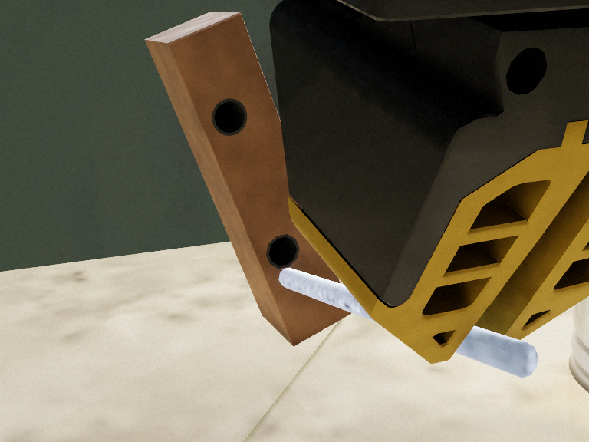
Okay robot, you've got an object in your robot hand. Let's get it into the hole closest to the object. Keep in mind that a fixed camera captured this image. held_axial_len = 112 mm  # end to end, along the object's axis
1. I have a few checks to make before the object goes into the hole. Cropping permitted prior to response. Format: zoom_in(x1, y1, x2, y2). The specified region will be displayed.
zoom_in(240, 210, 360, 330)
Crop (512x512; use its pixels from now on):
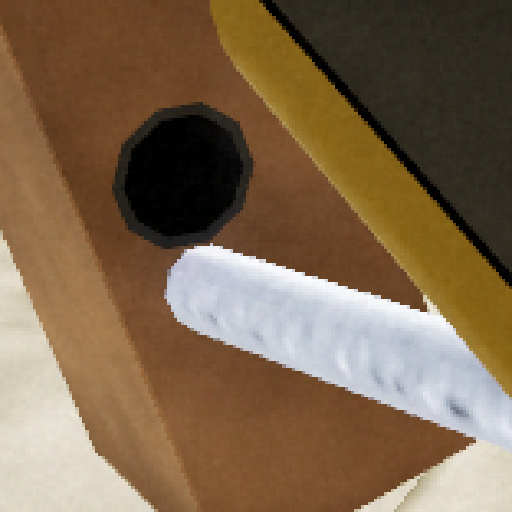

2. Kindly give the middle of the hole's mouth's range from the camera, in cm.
23.6 cm

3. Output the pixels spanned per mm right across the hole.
12.8

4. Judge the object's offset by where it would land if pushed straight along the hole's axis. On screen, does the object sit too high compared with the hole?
No

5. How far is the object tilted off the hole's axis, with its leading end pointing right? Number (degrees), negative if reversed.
0

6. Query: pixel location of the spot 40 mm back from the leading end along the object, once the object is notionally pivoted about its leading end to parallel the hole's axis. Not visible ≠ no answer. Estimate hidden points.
[455, 490]

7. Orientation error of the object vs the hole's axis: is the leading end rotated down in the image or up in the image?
down

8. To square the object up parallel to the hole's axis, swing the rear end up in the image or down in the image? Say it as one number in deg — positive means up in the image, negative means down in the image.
-11

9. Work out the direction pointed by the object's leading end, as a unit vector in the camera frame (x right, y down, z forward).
[-0.38, -0.06, 0.92]

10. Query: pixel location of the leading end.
[202, 287]

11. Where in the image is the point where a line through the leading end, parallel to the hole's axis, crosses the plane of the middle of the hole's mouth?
[185, 274]
